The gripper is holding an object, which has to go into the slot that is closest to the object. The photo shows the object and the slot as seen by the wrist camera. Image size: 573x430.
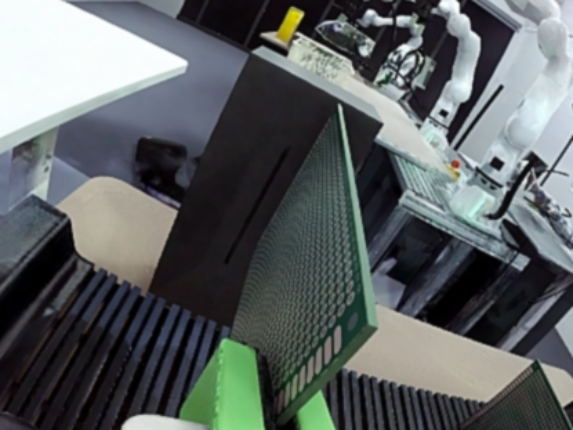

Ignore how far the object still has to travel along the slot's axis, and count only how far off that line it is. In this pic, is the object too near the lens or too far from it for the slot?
Too near
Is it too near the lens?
Yes
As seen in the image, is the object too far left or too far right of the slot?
Too far right
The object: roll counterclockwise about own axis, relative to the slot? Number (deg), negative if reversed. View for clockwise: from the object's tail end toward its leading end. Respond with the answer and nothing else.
0
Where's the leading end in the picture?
(293, 183)
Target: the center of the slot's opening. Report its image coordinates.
(254, 209)
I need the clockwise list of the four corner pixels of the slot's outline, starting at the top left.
(287, 143), (291, 146), (227, 264), (223, 262)
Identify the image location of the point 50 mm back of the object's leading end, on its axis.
(281, 247)
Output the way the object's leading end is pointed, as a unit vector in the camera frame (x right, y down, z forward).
[0.02, -0.37, 0.93]
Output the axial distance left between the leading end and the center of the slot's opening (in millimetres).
24 mm
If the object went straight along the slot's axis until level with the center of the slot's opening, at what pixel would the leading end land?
(296, 163)
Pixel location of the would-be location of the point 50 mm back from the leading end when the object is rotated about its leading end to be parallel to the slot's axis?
(283, 249)
